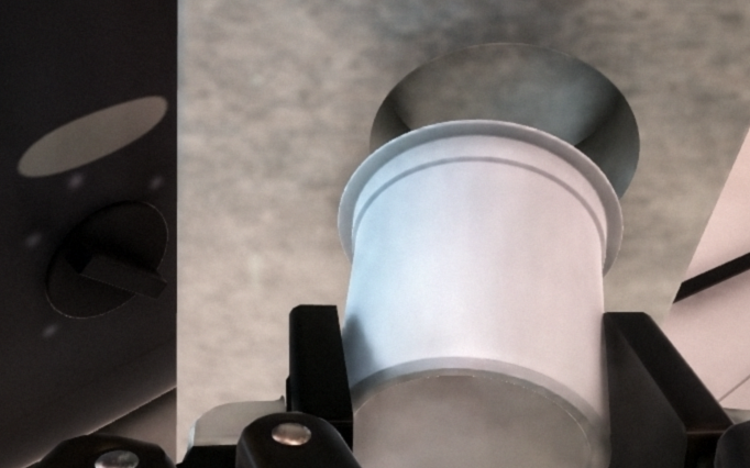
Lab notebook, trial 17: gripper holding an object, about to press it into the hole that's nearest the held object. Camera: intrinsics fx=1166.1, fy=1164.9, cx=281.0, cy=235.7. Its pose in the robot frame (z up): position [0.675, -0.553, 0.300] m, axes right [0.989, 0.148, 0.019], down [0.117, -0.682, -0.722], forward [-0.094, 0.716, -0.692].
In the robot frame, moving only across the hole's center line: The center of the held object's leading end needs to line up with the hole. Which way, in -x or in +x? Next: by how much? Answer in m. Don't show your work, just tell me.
0.004 m +x

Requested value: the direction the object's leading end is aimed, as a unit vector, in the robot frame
[0.01, 1.00, 0.00]

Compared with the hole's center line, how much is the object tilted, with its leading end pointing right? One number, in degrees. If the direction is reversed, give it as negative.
0

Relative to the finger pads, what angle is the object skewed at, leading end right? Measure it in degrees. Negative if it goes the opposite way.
9

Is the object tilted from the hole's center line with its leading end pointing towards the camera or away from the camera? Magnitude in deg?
0°

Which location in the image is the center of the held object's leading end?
[477, 226]

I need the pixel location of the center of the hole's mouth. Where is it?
[501, 153]

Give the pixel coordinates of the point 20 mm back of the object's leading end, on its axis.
[472, 315]

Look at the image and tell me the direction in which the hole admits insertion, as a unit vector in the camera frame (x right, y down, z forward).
[0.15, -0.68, 0.72]

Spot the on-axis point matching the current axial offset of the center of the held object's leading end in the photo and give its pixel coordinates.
[500, 228]

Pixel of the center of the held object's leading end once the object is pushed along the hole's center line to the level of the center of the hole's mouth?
[480, 151]

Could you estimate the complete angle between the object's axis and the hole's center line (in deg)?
0
